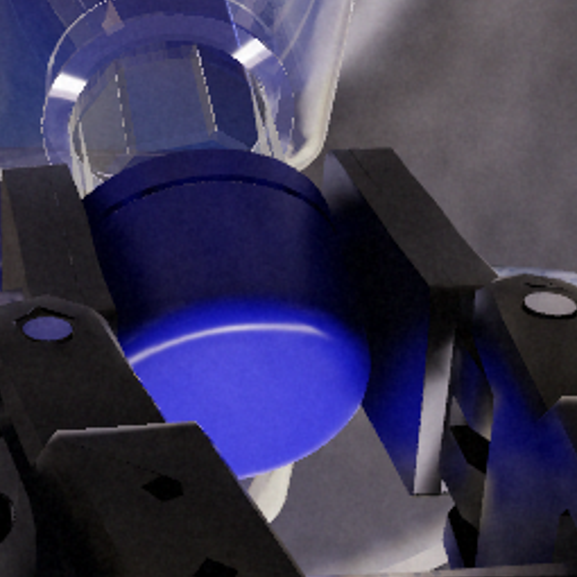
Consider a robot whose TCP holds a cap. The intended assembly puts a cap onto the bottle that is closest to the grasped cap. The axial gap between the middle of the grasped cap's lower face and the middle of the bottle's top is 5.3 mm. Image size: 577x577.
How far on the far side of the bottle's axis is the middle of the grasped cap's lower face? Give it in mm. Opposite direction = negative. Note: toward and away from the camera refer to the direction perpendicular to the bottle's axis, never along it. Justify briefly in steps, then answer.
Leading end at (192, 249), bottle at (187, 223)
Gap along the axis ≈ 5.3 mm
Pushed straight on, it lands at (186, 222)
Its miss has a component of 1.2 px closer to the camera
Scale that way ≈ 6.87 px/mm
Offset = 1.2 / 6.87 = 0.2 mm
Answer: -0.2
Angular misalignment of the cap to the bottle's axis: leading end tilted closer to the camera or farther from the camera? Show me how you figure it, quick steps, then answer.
Leading end at (192, 249)
20 mm back along its center line: (223, 389)
If it were straight, that would be at (215, 367)
The difference has a component of 25.5 px farther from the camera
At about 7.14 px/mm, that's 25.5 / 7.14 = 3.6 mm
Its back end leans asin(3.6 / 20) = 10° that way, so its leading end points closer to the camera
Answer: Closer
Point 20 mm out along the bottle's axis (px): (209, 335)
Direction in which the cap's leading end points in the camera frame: [-0.05, -0.71, 0.70]
